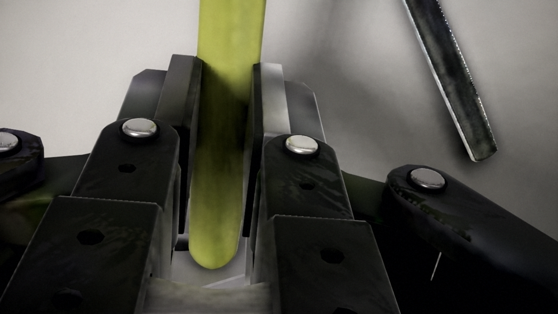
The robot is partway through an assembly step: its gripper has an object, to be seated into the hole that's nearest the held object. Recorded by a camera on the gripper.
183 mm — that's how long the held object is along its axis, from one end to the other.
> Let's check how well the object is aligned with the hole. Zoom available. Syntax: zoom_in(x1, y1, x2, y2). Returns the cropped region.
zoom_in(70, 84, 300, 314)
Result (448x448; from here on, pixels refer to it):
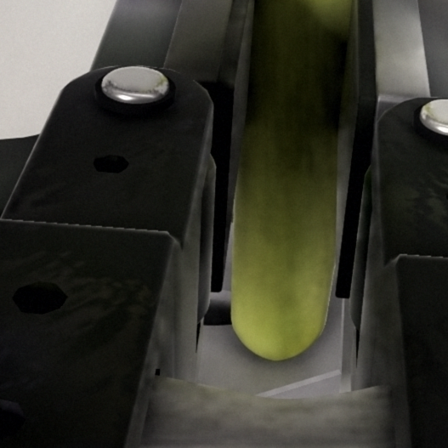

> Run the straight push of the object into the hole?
Not yet. Move the object 10 mm left and 9 mm away from the camera. Then slide it straight in.

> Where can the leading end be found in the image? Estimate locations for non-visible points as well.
(276, 344)

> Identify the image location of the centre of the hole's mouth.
(210, 306)

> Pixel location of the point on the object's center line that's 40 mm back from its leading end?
(296, 91)

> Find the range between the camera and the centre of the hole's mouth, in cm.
16.6 cm

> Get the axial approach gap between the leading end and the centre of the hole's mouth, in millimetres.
1 mm

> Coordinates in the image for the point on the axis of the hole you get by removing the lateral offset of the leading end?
(210, 301)

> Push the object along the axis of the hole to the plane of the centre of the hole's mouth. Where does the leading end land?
(275, 349)
